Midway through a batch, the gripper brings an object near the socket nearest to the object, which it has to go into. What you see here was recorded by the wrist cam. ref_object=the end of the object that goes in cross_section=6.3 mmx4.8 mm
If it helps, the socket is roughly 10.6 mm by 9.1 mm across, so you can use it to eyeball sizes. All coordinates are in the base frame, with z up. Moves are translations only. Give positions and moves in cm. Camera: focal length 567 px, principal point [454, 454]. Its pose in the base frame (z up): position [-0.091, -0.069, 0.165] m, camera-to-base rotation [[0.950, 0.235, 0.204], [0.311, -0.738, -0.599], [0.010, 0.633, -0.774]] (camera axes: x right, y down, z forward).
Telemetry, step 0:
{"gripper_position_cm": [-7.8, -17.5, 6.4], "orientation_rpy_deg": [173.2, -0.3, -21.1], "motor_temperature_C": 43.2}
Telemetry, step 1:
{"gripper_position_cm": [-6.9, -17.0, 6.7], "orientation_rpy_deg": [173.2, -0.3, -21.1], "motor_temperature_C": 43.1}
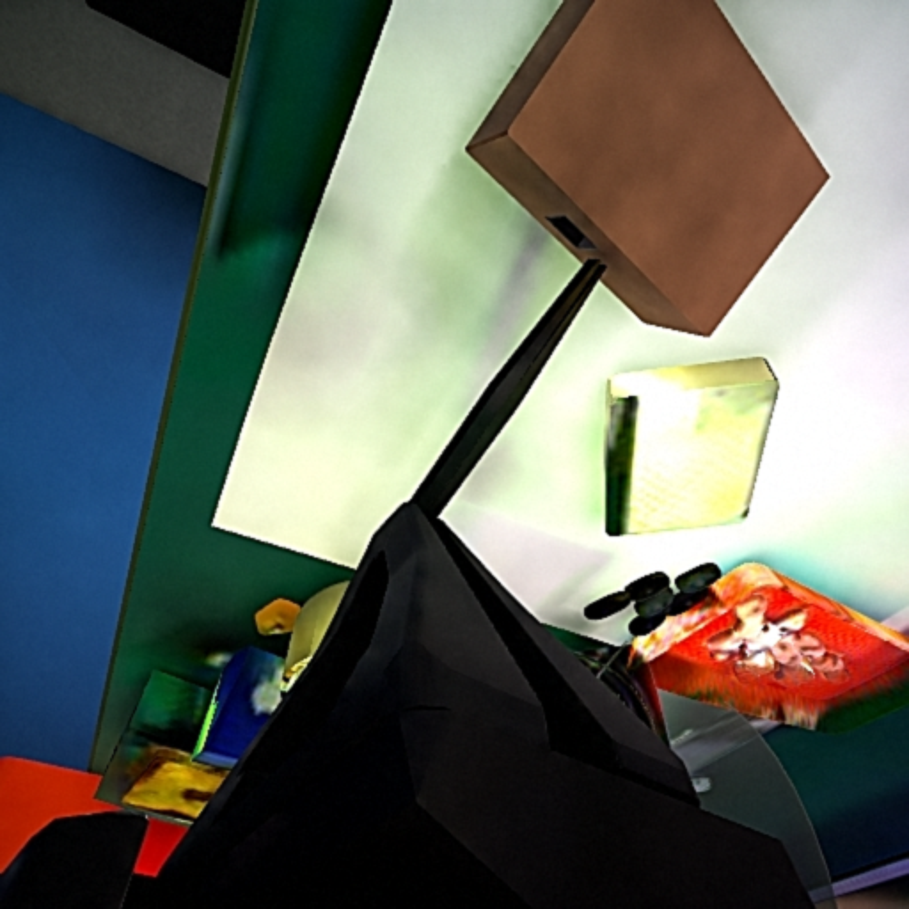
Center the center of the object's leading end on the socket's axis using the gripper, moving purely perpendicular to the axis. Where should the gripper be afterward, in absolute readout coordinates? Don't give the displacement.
[-7.7, -16.8, 6.4]
